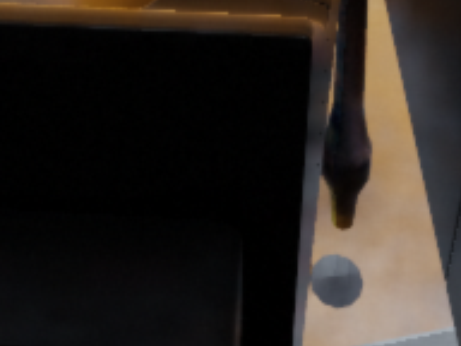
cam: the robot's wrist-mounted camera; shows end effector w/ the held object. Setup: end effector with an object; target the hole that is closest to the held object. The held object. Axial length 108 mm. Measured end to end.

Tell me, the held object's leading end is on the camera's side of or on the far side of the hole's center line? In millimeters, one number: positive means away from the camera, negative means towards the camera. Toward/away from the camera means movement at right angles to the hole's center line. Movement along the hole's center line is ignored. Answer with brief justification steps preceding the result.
Leading end at (342, 220), hole at (336, 280)
Gap along the axis ≈ 11.5 mm
Pushed straight in, it lands at (338, 268)
Its miss has a component of 12.1 px away from the camera
Scale that way ≈ 5.48 px/mm
Offset = 12.1 / 5.48 = 2.2 mm
=> +2.2
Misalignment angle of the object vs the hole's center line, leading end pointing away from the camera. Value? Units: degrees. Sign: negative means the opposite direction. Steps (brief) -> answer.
If it were straight, the object would be seen about 40° from end-on
It's seen about 44° from end-on
Its rear end leans 44 - 40 = 4° away from the camera, so its leading end points towards the camera
=> -4
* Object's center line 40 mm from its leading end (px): (353, 19)
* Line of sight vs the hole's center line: 37°
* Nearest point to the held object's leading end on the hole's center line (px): (340, 231)
